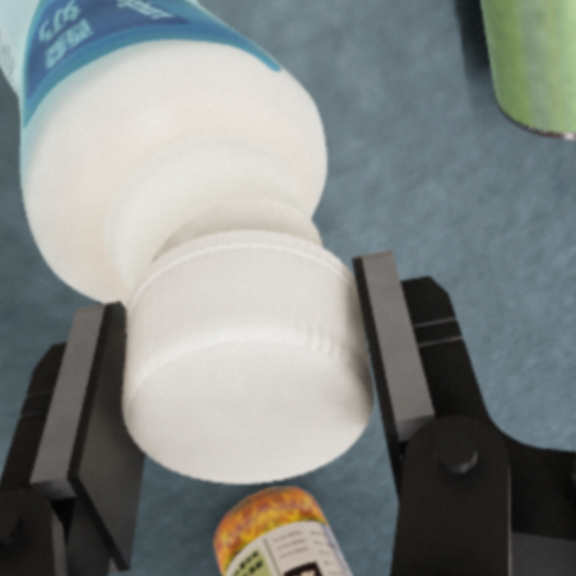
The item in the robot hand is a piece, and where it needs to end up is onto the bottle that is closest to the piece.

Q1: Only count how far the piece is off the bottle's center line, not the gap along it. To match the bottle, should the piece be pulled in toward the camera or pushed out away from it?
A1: Pushed out
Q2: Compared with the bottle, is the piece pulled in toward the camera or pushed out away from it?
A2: Pulled in
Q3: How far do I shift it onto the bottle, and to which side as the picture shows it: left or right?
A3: 1.6 mm to the right
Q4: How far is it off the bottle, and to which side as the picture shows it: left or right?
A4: 1.6 mm to the left
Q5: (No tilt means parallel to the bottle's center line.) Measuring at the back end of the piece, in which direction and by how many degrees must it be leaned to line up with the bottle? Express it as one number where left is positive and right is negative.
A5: -19.2°
